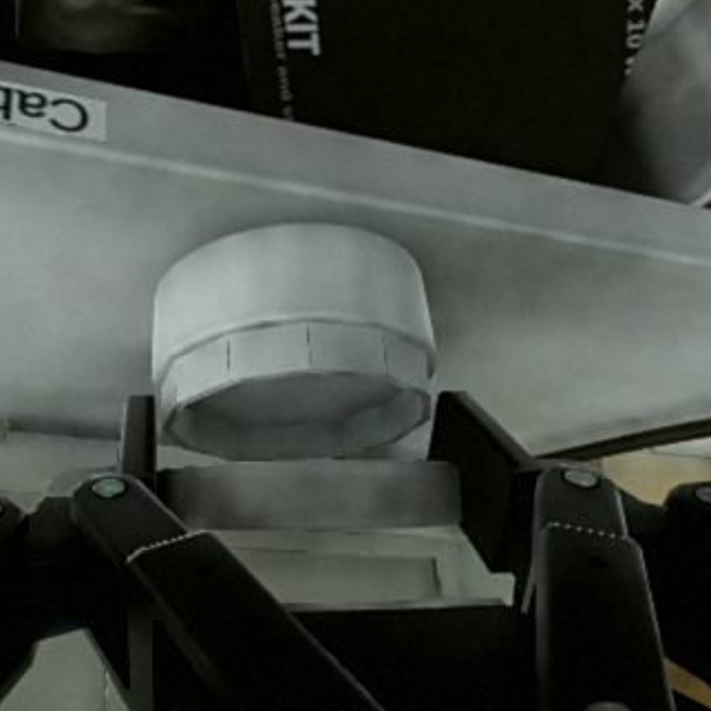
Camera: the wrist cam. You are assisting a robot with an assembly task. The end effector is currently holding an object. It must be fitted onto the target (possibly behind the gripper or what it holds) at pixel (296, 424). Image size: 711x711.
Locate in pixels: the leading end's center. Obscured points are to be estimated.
x=300, y=467
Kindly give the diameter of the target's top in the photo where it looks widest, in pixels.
268
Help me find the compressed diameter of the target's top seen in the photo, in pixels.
91
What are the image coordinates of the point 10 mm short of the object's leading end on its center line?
x=301, y=514
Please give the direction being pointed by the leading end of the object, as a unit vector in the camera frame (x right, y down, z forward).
[-0.02, -0.99, 0.12]
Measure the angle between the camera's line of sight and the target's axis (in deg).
70
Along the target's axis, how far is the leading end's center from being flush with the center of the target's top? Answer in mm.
8.9 mm
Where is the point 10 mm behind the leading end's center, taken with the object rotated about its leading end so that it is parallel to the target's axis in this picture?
x=303, y=513
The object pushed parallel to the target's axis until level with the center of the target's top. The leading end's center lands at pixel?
x=296, y=428
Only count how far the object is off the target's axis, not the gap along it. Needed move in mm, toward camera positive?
2.3 mm
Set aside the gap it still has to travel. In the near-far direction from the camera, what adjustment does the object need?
Move it nearer the camera.
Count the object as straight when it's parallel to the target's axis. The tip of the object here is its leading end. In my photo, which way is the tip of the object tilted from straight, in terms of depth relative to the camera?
Toward the camera
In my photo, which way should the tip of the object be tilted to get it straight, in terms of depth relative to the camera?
Away from the camera
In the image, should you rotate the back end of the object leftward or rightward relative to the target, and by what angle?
Rightward, 3°
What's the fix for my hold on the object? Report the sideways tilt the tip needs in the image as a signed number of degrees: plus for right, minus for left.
-3°
